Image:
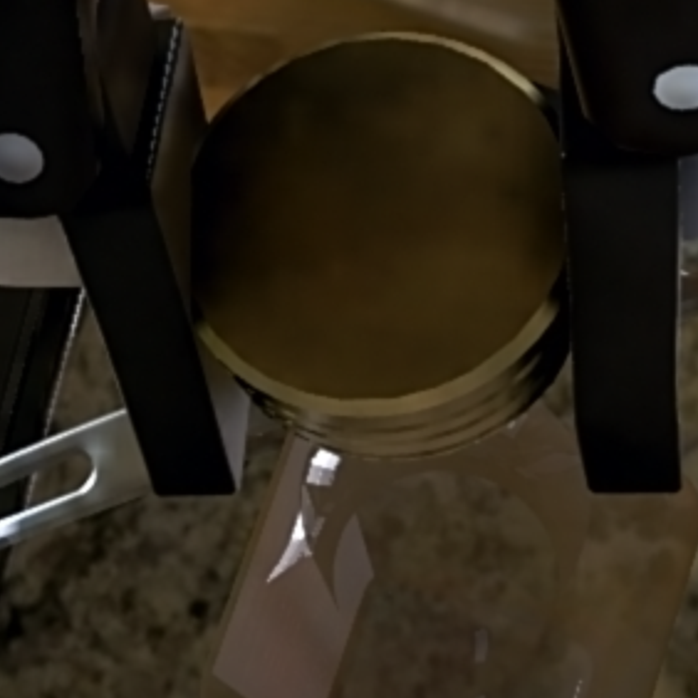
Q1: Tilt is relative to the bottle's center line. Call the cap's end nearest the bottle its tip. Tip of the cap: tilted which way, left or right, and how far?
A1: 4.6° to the right

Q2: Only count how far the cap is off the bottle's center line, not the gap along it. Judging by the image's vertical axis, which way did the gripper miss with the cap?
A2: Up

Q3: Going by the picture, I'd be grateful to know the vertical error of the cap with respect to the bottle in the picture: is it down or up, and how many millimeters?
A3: Up, 16 mm

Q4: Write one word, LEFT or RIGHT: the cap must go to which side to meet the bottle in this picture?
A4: RIGHT
